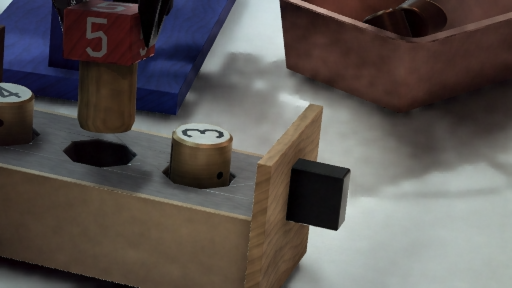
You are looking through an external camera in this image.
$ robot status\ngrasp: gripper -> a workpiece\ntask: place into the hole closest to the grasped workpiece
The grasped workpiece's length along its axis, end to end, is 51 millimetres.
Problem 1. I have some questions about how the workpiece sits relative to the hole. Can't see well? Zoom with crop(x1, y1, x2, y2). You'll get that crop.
crop(0, 0, 240, 240)
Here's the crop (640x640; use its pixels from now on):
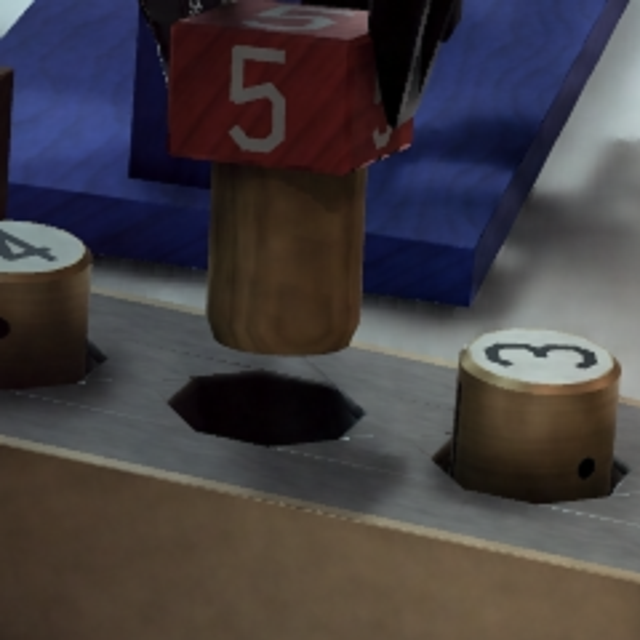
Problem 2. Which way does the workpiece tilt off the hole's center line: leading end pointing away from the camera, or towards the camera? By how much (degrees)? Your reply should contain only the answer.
Towards, 10°
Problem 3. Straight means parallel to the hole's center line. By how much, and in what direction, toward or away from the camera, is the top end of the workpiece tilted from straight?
10° away from the camera
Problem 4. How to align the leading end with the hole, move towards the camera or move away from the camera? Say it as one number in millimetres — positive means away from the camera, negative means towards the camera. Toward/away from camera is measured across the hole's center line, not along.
-1.7
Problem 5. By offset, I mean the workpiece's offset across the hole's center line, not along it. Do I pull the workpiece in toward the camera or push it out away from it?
Pull it in toward the camera, 1.7 mm.
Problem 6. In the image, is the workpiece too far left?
No
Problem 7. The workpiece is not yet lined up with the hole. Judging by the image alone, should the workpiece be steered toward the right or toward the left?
Toward the left
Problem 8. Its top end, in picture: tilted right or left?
left
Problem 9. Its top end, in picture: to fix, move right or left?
right
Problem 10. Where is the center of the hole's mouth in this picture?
(266, 408)
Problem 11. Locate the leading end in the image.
(282, 341)
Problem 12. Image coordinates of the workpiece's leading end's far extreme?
(283, 327)
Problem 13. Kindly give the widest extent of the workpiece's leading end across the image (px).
142 px
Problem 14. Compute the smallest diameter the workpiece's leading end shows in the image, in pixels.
30 px
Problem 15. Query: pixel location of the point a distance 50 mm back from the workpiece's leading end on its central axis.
(295, 24)
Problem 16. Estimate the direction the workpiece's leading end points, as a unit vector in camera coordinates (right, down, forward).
[-0.06, 0.97, 0.22]
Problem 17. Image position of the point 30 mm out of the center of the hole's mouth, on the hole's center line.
(279, 228)
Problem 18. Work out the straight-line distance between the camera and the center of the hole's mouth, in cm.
86.8 cm
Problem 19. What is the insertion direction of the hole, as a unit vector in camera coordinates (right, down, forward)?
[-0.10, 0.92, 0.37]
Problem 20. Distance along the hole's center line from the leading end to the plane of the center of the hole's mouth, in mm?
10.6 mm
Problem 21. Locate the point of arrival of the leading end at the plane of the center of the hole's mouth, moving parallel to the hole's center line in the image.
(277, 404)
